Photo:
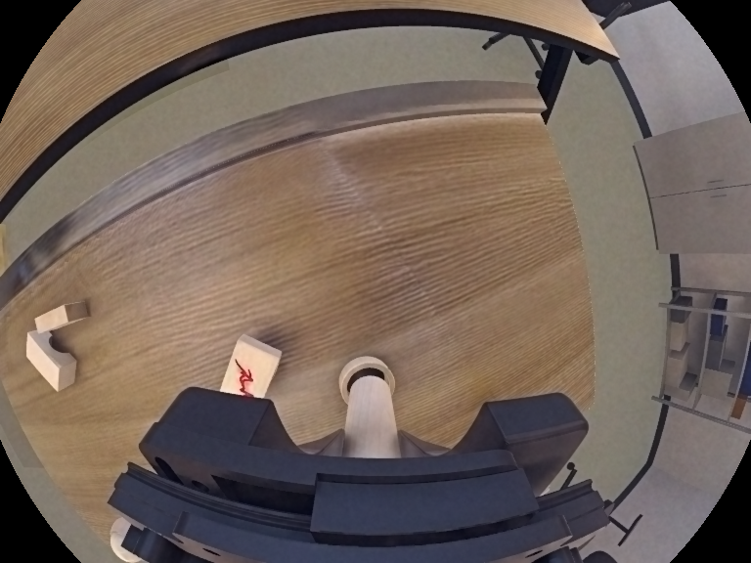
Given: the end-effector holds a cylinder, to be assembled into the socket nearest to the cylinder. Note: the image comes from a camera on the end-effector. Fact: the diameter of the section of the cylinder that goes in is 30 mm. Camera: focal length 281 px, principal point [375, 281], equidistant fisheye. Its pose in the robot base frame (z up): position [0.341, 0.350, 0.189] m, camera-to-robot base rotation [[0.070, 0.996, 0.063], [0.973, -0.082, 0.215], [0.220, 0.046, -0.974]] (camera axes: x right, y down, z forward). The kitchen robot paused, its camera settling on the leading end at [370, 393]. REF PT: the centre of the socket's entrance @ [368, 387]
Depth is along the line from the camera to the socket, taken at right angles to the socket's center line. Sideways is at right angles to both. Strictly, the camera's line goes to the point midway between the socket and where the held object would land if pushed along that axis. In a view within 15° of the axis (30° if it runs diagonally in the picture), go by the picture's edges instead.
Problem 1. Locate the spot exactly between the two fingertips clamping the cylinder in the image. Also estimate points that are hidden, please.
[369, 435]

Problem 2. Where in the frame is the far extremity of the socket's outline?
[376, 404]

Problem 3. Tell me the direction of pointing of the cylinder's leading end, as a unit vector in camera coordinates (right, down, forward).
[-0.02, -0.09, 1.00]

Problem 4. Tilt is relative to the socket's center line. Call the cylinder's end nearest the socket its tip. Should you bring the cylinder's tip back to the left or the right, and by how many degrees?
The left, 11°

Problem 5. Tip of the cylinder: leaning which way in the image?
Right

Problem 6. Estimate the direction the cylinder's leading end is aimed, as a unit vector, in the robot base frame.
[-0.02, 0.20, -0.98]

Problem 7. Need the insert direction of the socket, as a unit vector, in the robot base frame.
[0.00, 0.00, -1.00]

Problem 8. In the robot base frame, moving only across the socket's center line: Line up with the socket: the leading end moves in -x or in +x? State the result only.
-x

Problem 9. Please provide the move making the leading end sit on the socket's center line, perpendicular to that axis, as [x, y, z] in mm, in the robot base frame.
[-1.9, 0.3, 0.0]
